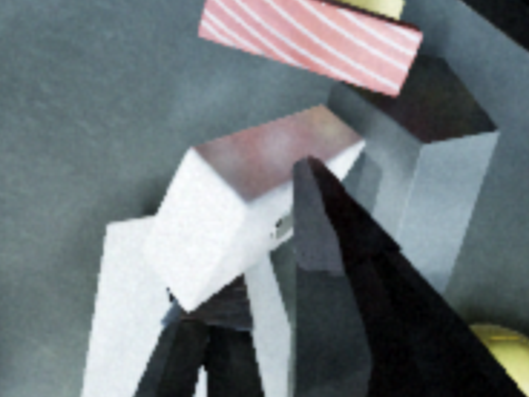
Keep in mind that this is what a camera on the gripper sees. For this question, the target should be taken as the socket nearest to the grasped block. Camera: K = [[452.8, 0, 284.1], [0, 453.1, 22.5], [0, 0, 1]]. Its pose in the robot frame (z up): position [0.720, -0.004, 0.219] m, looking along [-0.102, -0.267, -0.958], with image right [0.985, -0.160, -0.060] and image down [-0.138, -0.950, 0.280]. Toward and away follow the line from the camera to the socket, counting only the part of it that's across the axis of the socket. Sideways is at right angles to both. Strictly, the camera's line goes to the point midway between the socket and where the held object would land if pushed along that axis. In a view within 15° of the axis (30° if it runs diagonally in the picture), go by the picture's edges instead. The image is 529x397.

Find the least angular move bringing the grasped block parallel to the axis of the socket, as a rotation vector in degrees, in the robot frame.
[-4, -26, 7]
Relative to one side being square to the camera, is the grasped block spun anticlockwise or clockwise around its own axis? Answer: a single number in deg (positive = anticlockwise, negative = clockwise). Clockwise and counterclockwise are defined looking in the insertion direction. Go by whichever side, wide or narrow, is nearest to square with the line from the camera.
26
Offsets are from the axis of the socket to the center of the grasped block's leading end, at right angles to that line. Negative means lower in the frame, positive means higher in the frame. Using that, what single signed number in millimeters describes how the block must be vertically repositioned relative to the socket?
-15 mm
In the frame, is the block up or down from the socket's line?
It's up from the line in the frame.
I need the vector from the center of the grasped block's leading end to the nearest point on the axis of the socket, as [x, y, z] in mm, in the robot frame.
[1.7, -11.8, 8.7]
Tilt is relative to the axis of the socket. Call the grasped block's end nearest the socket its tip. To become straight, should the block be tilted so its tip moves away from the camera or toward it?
It should be tilted so its tip moves toward the camera.
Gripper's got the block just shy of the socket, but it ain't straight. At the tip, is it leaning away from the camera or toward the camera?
Away
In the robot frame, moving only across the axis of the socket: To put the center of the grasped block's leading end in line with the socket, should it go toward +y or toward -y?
-y
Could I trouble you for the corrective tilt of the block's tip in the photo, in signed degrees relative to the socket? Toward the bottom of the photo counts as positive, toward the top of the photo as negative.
+11°
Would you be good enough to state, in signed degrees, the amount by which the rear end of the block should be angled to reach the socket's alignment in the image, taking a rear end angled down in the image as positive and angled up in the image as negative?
-11°
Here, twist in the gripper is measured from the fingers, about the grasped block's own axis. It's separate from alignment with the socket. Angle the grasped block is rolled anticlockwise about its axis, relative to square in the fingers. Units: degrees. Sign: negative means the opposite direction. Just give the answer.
19
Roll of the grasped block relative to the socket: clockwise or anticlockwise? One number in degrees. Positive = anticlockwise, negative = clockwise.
-13
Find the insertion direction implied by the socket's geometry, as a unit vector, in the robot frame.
[0.81, -0.27, -0.53]
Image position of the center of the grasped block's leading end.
(321, 158)
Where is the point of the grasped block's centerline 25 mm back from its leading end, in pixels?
(285, 178)
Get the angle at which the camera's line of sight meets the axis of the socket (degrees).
55
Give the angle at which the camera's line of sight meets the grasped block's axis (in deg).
33
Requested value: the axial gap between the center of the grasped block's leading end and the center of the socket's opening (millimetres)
10
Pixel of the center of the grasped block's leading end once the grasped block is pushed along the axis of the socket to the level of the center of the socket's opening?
(343, 155)
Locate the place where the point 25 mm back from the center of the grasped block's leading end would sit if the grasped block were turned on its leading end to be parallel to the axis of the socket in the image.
(262, 169)
